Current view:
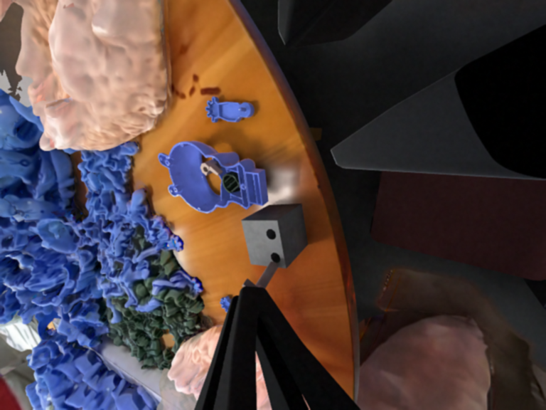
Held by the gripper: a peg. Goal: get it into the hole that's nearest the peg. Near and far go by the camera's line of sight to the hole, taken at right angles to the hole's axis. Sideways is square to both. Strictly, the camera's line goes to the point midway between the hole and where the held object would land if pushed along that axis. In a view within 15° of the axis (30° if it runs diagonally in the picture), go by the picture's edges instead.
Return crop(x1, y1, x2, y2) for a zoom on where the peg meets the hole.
crop(210, 230, 310, 330)
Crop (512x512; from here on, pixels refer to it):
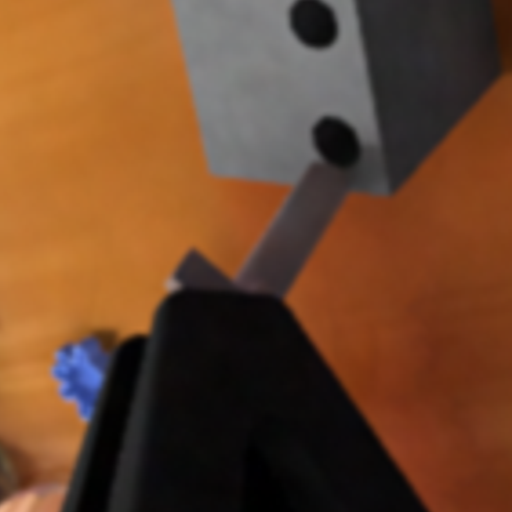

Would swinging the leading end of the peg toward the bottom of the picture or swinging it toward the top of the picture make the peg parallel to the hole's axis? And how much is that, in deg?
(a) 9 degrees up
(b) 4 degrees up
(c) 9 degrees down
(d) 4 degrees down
c

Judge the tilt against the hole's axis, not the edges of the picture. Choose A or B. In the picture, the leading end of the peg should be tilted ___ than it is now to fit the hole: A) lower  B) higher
A

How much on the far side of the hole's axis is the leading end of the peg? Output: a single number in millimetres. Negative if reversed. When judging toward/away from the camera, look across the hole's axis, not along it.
3

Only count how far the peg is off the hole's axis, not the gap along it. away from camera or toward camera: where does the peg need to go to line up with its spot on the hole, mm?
toward camera, 3 mm

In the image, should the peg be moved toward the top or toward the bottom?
Top

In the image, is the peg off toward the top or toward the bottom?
Bottom

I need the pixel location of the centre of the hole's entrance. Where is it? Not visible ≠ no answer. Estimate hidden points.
(336, 141)

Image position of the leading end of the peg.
(326, 181)

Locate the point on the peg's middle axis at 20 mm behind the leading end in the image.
(262, 283)

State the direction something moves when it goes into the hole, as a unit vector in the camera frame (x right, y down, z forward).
[0.50, -0.28, 0.82]

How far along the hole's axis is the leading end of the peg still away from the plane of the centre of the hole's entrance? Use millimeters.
3 mm

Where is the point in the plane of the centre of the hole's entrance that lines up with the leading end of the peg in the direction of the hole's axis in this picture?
(339, 168)

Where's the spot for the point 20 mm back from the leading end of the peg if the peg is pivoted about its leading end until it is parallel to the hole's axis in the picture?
(242, 264)
